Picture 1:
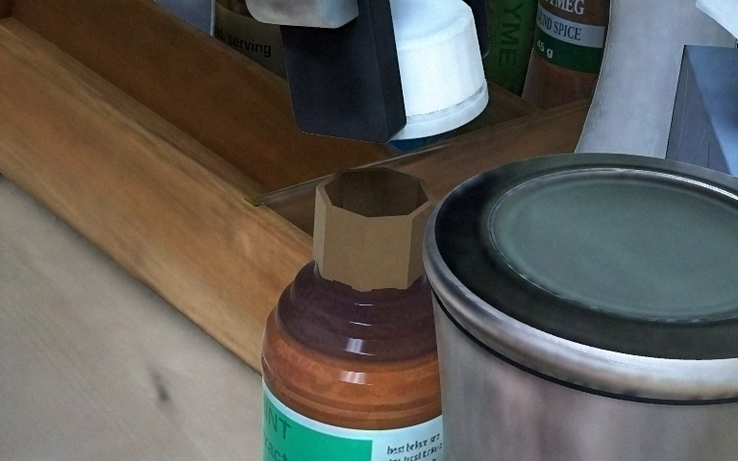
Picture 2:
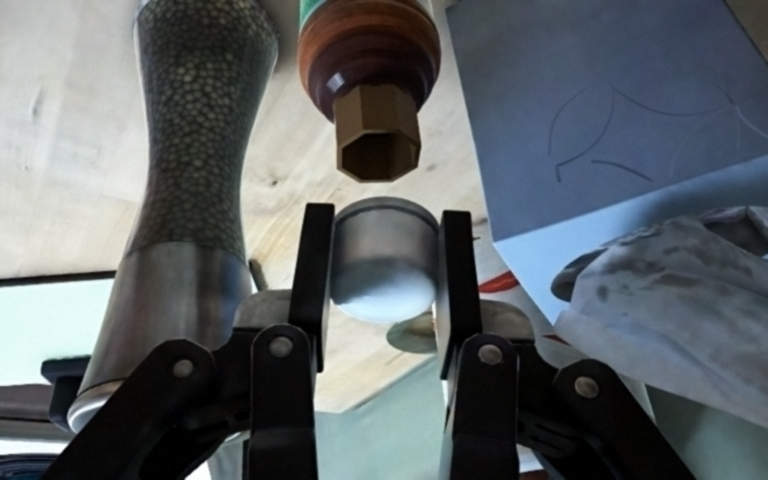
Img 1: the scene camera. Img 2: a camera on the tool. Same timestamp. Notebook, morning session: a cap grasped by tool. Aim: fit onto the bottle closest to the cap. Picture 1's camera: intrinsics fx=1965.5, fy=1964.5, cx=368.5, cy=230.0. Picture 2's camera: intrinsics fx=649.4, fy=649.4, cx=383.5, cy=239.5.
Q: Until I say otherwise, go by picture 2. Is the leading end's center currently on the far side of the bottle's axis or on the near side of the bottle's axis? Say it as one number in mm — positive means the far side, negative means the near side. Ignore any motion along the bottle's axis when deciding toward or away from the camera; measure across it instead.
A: 6.7
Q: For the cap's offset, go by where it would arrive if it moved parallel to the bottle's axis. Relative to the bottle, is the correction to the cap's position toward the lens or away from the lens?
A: Toward the lens
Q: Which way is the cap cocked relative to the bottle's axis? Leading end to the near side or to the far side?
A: far side
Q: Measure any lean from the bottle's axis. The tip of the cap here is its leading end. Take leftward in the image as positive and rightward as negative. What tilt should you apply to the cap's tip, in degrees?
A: 4.9°
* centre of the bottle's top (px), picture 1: (376, 193)
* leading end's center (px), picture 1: (413, 106)
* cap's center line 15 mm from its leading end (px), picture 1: (403, 36)
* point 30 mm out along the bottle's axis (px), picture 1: (385, 58)
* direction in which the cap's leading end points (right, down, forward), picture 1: [0.13, 0.87, 0.47]
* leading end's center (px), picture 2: (384, 235)
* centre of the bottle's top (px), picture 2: (378, 157)
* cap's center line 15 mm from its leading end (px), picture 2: (383, 279)
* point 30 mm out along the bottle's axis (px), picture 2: (387, 250)
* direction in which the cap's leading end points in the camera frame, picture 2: [0.02, -0.75, 0.66]
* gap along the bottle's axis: 21.3 mm
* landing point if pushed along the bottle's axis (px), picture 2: (378, 172)
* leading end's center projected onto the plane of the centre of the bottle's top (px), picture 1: (405, 201)
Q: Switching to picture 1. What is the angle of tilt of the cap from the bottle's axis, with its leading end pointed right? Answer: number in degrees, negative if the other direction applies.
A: 11.2
